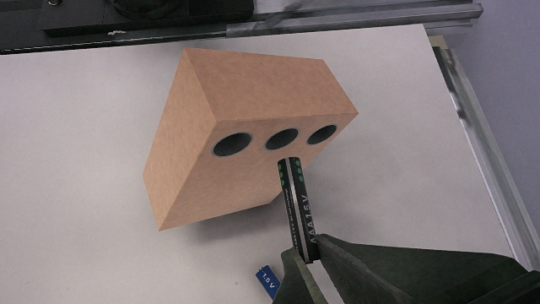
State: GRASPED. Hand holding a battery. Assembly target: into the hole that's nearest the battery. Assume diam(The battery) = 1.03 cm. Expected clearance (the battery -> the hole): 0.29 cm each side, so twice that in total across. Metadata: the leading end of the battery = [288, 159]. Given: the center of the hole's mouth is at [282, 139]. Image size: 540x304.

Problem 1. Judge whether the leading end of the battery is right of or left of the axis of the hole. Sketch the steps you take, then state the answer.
Leading end at [288, 159], hole at [282, 139]
Gap along the axis ≈ 9.2 mm
Pushed straight in, it lands at [279, 143]
Its miss has a component of 3.7 px left
Scale that way ≈ 2.22 px/mm
Offset = 3.7 / 2.22 = 1.7 mm
So: Left
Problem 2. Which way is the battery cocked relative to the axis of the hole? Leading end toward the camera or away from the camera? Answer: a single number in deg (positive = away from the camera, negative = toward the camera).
-3
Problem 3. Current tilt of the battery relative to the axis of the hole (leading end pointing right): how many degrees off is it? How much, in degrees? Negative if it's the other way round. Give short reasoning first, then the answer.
Leading end at [288, 159]
30 mm back along its center line: [301, 228]
If it were straight, that would be at [320, 221]
The difference has a component of 19.5 px left
At about 2.44 px/mm, that's 19.5 / 2.44 = 8.0 mm
Its back end leans asin(8.0 / 30) = 15° that way, so its leading end points right
So: 15
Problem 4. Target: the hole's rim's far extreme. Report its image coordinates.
[285, 145]
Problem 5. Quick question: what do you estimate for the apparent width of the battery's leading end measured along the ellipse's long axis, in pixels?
23 px
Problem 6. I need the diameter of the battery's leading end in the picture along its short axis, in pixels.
7 px
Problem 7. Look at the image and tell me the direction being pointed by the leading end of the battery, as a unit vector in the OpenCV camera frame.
[-0.17, -0.93, 0.32]
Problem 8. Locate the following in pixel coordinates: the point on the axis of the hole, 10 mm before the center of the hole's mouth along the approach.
[291, 158]
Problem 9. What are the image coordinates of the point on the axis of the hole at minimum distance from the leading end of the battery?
[290, 156]
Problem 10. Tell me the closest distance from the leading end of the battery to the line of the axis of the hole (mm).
2.9 mm
